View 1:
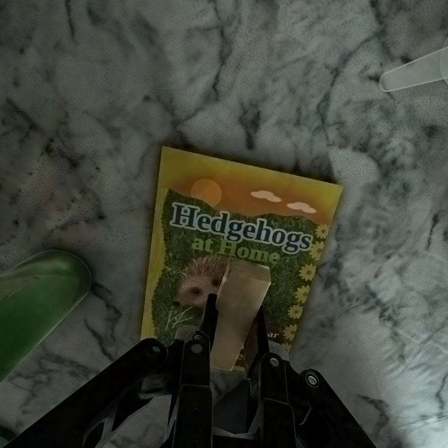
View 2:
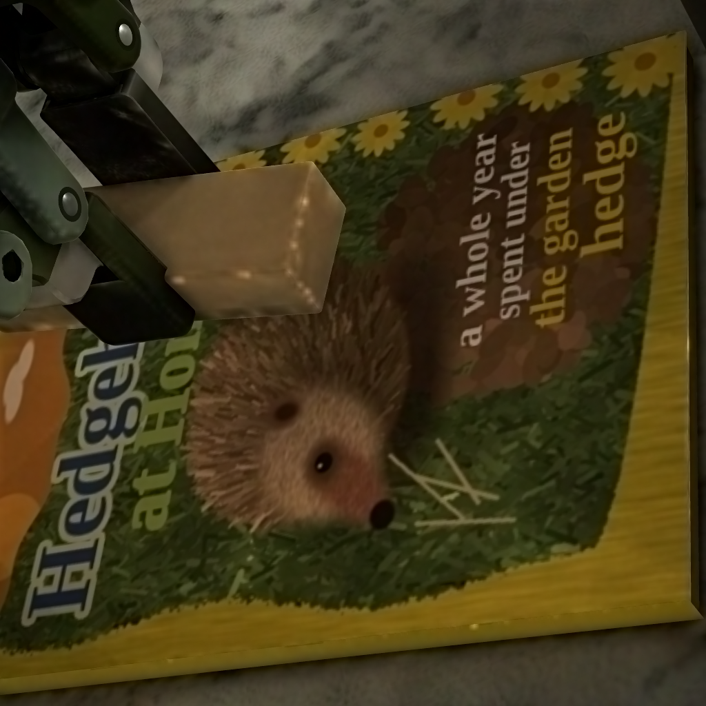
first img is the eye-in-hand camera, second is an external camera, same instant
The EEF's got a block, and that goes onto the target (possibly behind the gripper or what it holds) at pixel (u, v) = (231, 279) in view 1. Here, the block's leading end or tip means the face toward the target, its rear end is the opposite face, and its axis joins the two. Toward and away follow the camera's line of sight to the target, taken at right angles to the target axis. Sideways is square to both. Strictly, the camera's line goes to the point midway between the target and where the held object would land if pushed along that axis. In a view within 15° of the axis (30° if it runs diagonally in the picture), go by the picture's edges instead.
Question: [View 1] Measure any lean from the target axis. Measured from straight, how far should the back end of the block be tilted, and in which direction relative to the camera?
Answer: 4°, toward the camera

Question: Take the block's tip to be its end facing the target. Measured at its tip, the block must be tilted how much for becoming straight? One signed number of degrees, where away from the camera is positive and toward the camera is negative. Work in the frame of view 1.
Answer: +4°

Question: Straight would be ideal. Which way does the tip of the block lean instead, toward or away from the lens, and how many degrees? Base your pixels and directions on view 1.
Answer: Toward the lens, 4°

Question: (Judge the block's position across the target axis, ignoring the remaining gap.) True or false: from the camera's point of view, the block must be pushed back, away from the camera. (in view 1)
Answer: True

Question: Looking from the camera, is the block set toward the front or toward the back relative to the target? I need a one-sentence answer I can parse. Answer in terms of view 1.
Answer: It is set toward the front.

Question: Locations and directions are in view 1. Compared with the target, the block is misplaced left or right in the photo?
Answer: Right

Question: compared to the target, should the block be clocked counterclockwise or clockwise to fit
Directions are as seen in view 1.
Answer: counterclockwise

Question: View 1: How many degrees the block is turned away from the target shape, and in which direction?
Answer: 7° clockwise
